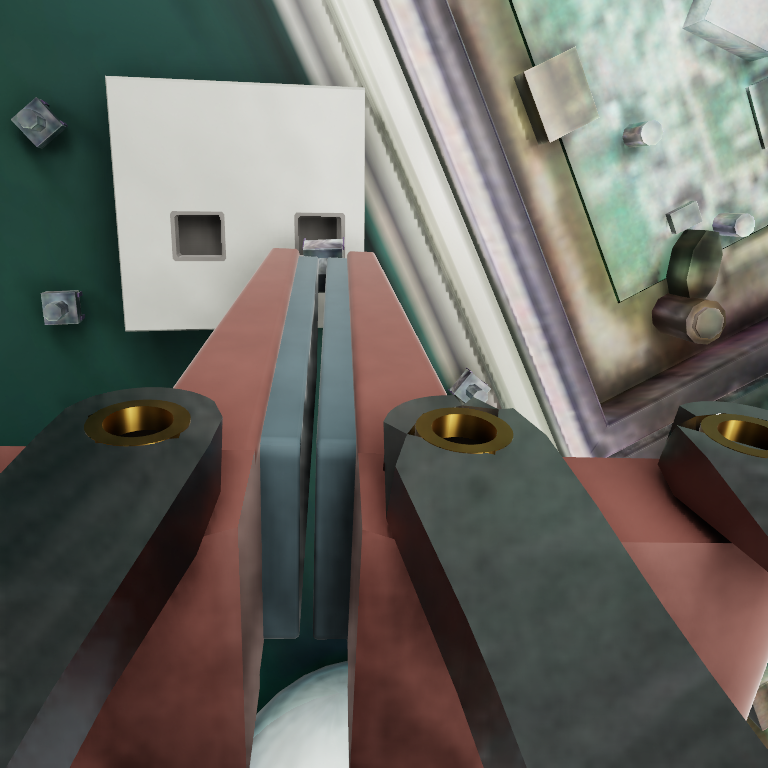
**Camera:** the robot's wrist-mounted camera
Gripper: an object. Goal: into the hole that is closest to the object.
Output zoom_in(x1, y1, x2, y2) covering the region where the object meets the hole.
zoom_in(270, 180, 380, 290)
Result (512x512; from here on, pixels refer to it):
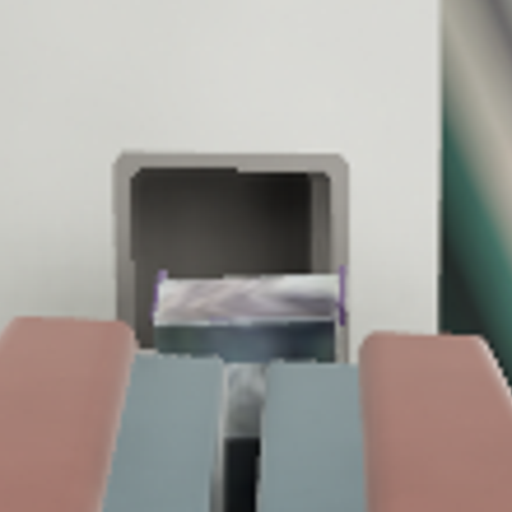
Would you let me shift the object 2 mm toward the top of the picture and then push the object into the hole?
No. Swing the object's tail end 9° to the right and 22° toward the top of the picture, pivoting on its leading end. Twist it 4° clockwise, as seen from its tail end. Then make that move, and push it straight in.
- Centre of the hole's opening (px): (233, 265)
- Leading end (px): (257, 339)
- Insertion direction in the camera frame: [-0.19, -0.24, 0.95]
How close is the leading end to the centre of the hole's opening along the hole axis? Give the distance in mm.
Unclear from nearly end-on: probably 3 to 16 mm. A look from the side would help.
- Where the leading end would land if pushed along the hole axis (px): (235, 326)
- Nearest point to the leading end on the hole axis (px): (255, 273)
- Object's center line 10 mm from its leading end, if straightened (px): (292, 357)
